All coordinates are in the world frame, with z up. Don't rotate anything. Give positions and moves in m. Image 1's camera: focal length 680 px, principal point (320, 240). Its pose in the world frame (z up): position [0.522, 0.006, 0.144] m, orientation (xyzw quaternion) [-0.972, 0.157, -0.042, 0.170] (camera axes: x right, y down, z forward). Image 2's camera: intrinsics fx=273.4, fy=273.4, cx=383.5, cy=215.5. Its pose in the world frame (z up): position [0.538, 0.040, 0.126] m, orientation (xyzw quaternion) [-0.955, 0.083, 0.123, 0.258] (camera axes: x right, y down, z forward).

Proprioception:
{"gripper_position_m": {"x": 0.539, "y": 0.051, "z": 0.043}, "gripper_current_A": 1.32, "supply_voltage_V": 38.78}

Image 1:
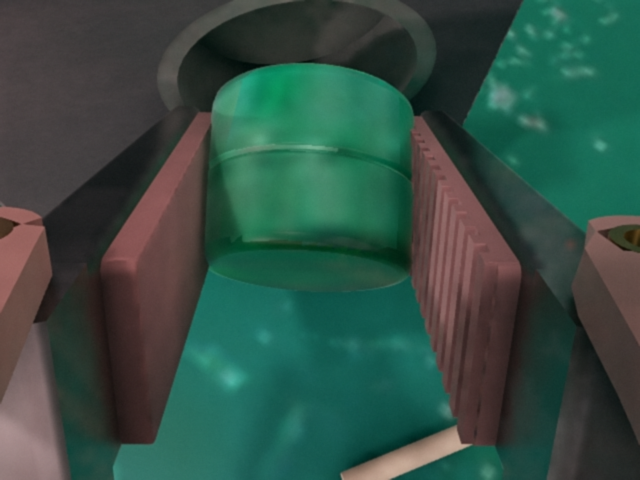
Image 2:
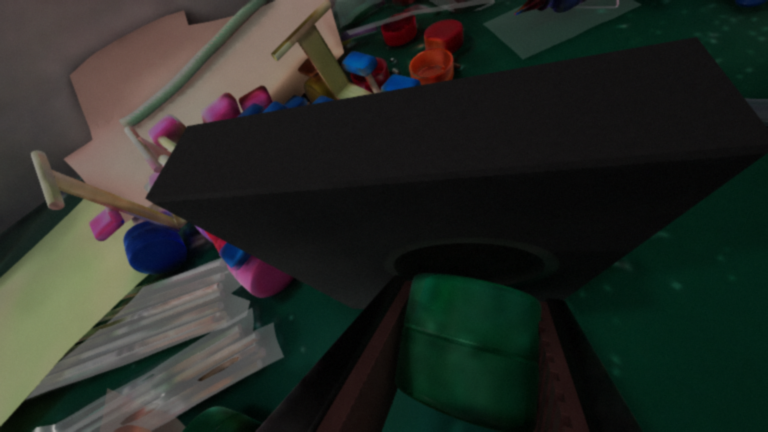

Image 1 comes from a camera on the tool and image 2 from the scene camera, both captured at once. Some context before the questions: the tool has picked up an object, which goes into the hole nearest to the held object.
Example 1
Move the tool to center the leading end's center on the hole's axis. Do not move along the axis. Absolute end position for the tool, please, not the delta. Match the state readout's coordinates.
{"x": 0.537, "y": 0.051, "z": 0.046}
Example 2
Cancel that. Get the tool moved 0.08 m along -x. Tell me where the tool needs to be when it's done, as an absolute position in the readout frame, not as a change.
{"x": 0.459, "y": 0.051, "z": 0.043}
